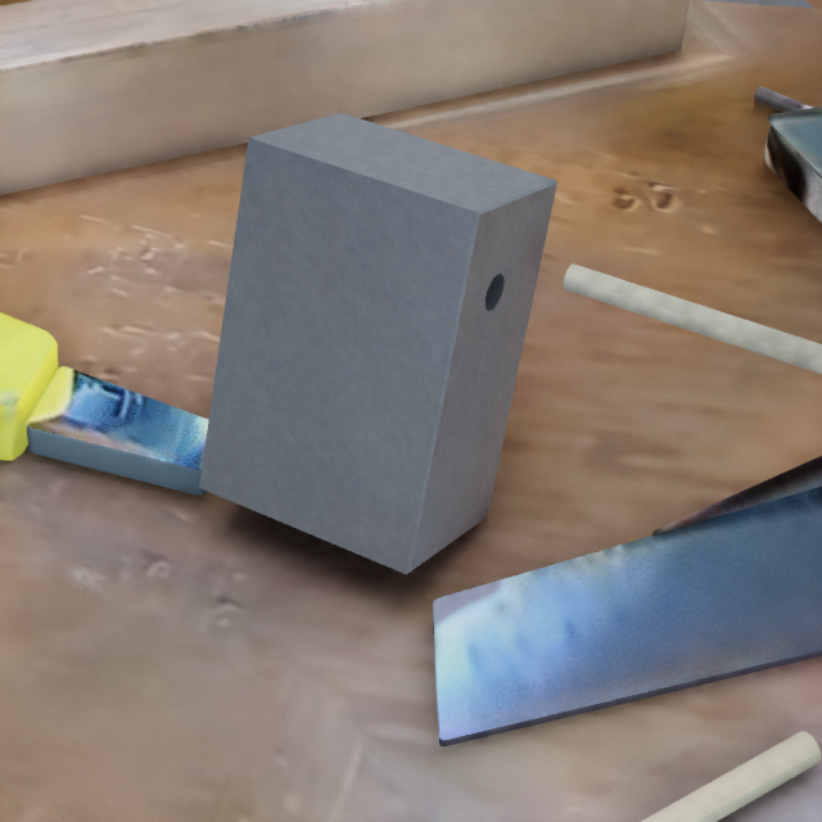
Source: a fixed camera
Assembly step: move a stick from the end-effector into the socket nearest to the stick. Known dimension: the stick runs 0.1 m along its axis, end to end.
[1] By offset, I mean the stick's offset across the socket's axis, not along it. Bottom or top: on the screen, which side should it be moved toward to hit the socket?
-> bottom
